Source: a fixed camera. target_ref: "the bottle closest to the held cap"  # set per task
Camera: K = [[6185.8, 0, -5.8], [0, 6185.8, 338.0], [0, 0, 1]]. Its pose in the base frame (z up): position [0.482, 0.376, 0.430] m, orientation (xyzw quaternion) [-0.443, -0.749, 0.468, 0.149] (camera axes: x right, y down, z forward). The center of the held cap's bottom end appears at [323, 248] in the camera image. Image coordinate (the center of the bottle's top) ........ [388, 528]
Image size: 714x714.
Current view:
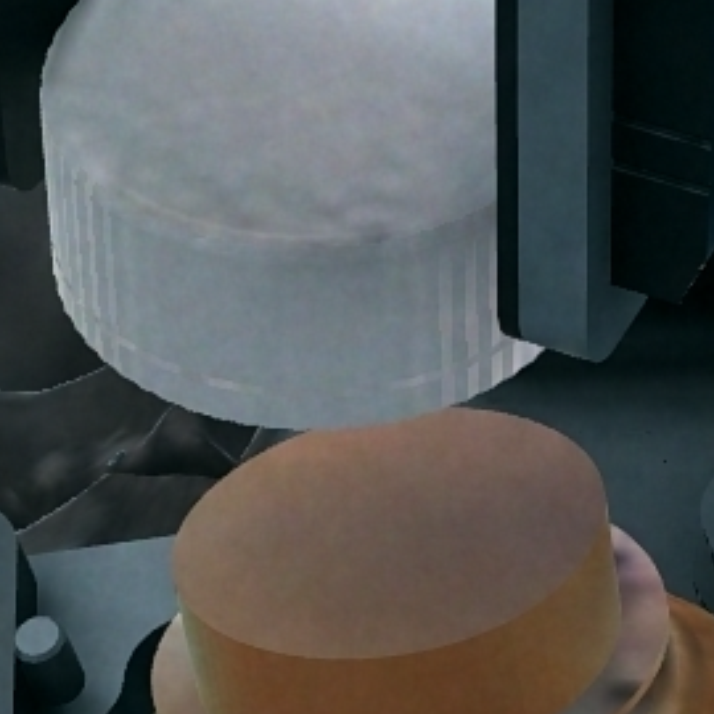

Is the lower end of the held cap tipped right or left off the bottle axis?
left
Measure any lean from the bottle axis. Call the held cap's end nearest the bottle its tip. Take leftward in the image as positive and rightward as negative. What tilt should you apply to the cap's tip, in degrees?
-6.5°
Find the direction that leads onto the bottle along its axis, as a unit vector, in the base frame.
[0.00, 0.00, -1.00]
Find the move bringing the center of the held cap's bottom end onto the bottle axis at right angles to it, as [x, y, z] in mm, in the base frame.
[1.4, 2.0, 0.0]
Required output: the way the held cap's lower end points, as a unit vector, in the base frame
[-0.07, -0.20, -0.98]
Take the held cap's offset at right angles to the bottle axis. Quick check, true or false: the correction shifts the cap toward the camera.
True
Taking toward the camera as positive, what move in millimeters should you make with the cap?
2.4 mm
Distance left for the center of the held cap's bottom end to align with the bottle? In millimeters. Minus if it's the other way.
-0.7
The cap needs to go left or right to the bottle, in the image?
Right
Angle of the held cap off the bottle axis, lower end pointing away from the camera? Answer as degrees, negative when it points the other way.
10.5
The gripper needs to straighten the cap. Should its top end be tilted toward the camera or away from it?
away
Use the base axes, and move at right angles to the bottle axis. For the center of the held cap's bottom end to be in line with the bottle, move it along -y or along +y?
+y
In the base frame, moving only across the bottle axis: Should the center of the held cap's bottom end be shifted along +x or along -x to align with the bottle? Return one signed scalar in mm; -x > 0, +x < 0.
-1.4
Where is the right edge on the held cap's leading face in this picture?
[592, 219]
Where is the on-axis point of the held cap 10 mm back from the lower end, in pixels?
[319, 141]
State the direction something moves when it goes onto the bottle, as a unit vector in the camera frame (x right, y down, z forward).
[0.19, 0.83, 0.52]
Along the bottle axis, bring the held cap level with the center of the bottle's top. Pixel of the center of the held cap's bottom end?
[375, 513]
